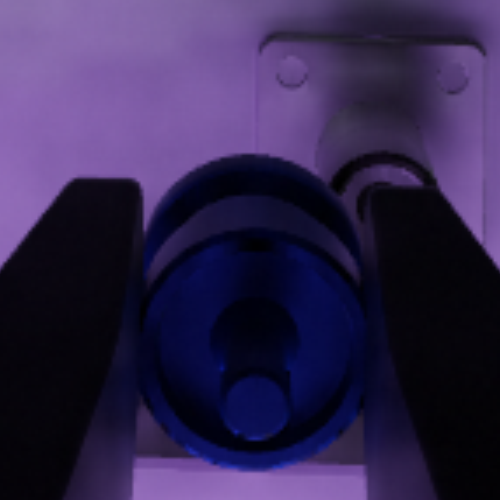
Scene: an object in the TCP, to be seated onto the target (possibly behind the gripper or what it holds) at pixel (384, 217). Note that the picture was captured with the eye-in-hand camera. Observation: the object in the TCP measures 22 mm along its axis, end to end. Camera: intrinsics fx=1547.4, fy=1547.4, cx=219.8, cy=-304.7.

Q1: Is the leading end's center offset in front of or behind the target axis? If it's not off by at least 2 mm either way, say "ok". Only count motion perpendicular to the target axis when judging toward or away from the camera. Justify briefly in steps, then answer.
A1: Leading end at [251, 262], target at [384, 217]
Gap along the axis ≈ 2.8 mm
Pushed straight on, it lands at [251, 247]
Its miss has a component of 22.2 px away from the viewer
Scale that way ≈ 15.01 px/mm
Offset = 22.2 / 15.01 = 1.5 mm
Answer: ok
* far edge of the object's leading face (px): [259, 375]
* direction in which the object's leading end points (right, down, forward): [0.01, 0.03, 1.00]
